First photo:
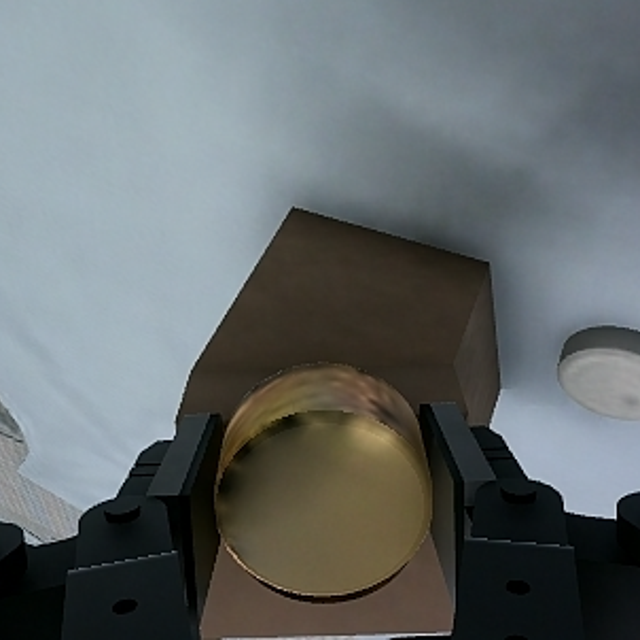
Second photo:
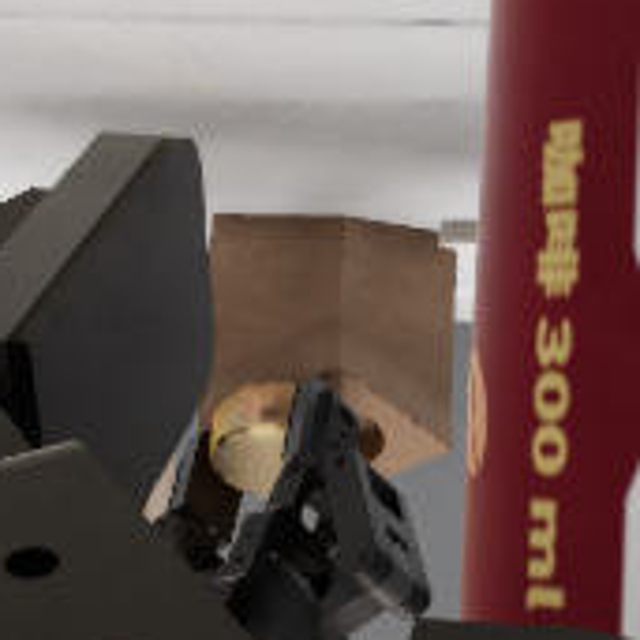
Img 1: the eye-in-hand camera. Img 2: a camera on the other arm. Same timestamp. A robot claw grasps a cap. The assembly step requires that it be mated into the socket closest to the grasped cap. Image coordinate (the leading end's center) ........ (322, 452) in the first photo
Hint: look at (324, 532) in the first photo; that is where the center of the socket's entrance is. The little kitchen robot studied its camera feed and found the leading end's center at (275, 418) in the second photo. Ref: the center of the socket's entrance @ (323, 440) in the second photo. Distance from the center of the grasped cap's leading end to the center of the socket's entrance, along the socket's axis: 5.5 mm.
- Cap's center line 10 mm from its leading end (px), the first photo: (323, 482)
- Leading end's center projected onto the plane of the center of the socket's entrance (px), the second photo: (275, 405)
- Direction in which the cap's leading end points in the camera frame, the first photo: [-0.02, -0.33, 0.94]
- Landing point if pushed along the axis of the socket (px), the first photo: (322, 436)
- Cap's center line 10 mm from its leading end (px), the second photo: (273, 442)
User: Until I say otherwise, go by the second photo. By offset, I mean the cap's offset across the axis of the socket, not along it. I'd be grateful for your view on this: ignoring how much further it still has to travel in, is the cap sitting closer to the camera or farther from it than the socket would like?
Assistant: closer
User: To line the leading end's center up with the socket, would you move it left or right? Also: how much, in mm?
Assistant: 16 mm right
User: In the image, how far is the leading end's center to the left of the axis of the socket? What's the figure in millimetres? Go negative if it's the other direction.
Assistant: 16
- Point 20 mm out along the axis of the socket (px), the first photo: (324, 603)
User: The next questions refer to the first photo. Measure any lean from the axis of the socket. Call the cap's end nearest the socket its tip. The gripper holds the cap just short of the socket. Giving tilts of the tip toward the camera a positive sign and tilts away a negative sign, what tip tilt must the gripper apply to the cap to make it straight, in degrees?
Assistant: +3°
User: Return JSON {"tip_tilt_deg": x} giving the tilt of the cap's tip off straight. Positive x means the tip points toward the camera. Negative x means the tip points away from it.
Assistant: {"tip_tilt_deg": -3}
